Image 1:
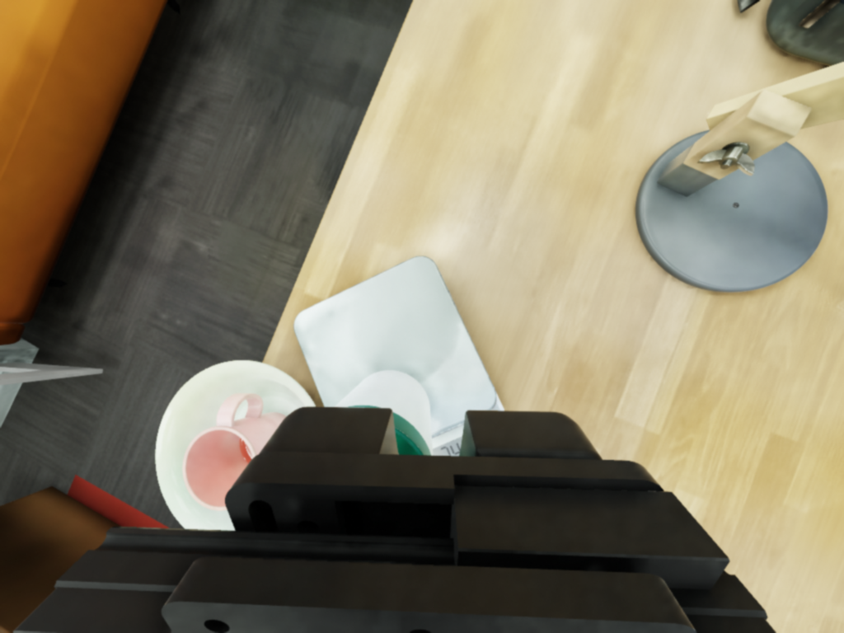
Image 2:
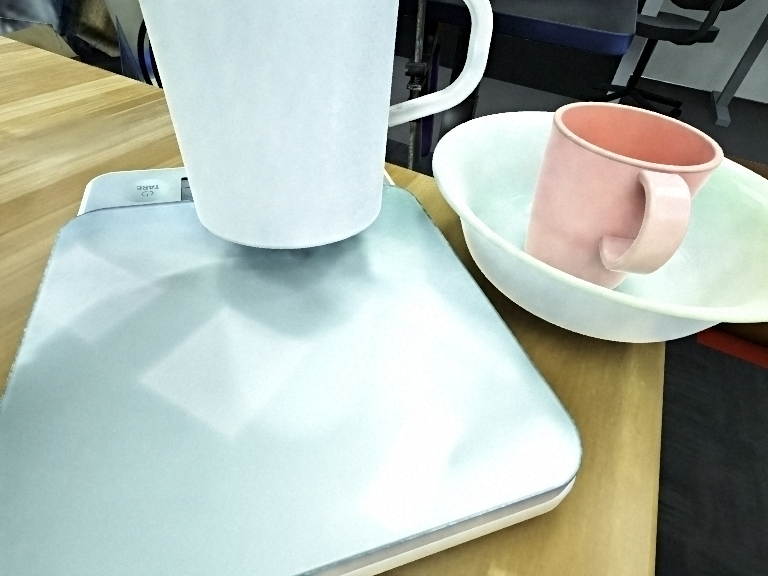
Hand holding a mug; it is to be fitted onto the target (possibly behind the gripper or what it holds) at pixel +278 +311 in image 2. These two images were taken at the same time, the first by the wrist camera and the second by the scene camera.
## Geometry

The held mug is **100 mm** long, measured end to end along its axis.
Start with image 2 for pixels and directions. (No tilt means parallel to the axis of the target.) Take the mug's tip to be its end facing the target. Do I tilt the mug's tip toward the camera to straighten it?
No.

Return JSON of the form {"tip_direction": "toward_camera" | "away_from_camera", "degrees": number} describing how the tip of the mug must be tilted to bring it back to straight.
{"tip_direction": "away_from_camera", "degrees": 8}

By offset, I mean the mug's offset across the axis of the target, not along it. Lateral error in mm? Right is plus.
7.9 mm

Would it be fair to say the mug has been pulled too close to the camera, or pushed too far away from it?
pushed

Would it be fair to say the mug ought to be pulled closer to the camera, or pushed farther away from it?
pulled
